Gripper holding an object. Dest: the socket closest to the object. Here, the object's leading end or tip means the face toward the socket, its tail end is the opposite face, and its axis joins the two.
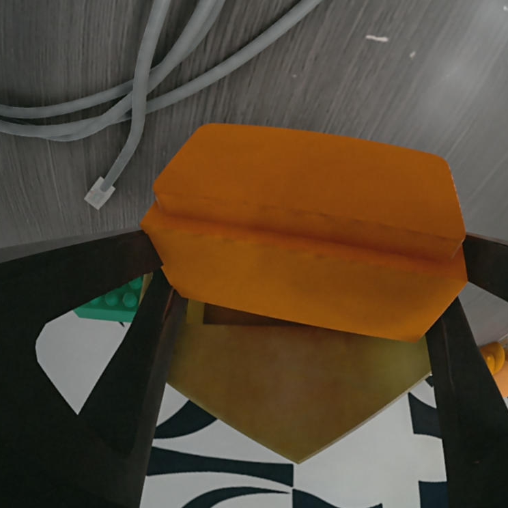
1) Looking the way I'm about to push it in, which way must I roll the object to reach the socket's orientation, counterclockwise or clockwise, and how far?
Counterclockwise, 13.0°.
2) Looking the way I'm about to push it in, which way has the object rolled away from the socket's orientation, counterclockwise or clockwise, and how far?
Clockwise, 13.0°.
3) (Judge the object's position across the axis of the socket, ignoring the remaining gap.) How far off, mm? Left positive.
-2.3 mm
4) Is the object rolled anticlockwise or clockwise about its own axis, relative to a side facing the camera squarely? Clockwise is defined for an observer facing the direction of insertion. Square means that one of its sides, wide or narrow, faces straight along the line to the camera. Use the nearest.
clockwise
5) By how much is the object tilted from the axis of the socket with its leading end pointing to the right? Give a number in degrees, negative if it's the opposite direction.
3.0
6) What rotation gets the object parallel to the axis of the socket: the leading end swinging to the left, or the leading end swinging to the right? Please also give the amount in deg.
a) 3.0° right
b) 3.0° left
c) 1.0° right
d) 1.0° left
b
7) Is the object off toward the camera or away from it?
toward
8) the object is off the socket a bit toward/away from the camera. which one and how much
toward, 3.9 mm
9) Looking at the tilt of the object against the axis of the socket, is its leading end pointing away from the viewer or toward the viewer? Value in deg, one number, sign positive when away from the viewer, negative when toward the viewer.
-9.8
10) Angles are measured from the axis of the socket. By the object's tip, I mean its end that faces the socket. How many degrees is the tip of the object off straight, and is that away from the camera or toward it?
9.8°, toward the camera
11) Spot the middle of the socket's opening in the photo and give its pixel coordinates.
[296, 270]
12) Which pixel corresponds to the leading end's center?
[304, 268]
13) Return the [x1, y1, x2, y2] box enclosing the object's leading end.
[175, 210, 416, 343]
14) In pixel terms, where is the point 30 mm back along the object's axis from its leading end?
[311, 183]
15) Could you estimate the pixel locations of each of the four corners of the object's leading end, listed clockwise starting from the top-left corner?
[217, 210], [414, 243], [416, 343], [175, 295]
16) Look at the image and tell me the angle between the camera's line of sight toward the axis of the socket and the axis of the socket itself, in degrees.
25.1°
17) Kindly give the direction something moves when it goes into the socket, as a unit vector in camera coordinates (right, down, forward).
[-0.03, 0.45, 0.90]
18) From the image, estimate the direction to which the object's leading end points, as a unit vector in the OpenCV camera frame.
[0.00, 0.60, 0.80]
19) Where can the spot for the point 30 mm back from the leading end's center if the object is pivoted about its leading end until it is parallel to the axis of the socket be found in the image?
[316, 202]
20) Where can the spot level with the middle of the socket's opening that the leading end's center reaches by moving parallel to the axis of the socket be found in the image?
[301, 283]
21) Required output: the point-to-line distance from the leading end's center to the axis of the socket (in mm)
4.6 mm
